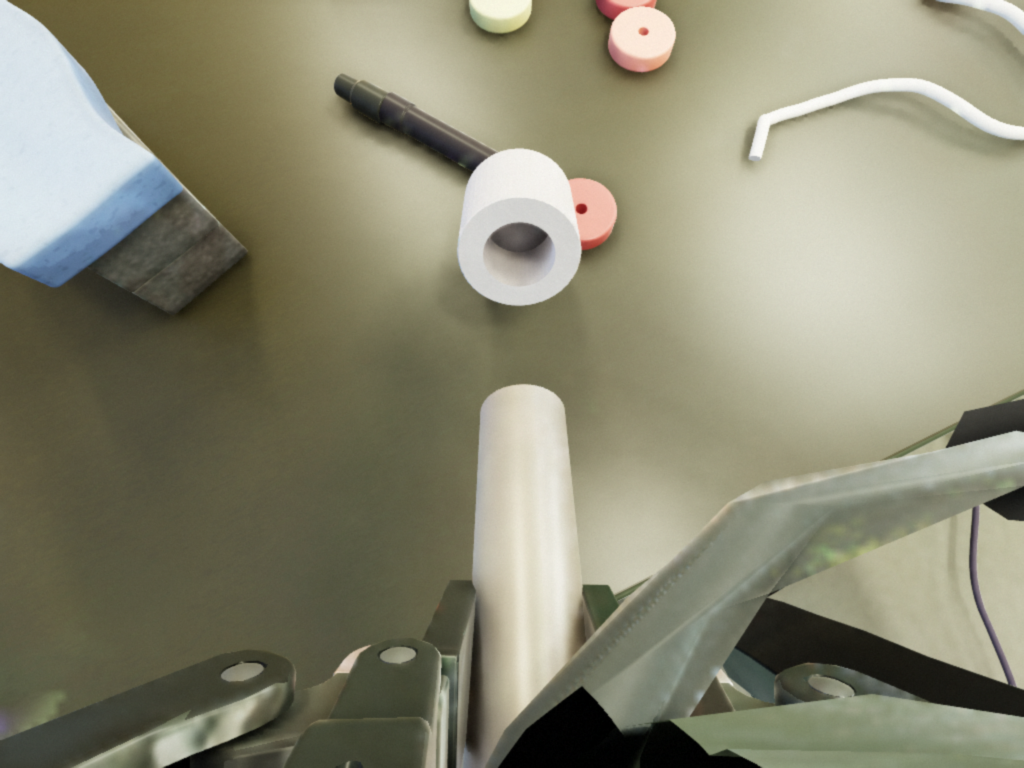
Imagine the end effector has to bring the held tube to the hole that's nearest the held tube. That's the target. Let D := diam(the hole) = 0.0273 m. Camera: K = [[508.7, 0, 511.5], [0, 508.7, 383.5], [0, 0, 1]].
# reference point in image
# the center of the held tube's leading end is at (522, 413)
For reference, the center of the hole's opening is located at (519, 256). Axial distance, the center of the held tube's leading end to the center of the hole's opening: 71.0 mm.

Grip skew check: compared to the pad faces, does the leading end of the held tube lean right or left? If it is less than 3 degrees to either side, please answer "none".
none
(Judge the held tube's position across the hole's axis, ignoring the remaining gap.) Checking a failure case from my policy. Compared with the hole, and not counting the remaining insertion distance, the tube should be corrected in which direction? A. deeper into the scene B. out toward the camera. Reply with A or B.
B
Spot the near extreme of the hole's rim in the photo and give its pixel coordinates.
(518, 222)
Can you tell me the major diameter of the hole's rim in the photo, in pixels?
73 px
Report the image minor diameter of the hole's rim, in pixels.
64 px
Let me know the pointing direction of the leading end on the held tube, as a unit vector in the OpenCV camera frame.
[0.00, -0.72, 0.69]
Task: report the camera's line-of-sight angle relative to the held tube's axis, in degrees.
49.4 degrees
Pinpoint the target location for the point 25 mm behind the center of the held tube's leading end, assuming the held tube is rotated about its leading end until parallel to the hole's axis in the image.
(524, 486)
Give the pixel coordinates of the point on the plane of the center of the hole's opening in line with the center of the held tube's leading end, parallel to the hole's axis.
(519, 276)
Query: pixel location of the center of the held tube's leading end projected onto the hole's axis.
(522, 391)
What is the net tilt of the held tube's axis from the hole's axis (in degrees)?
1.0 degrees
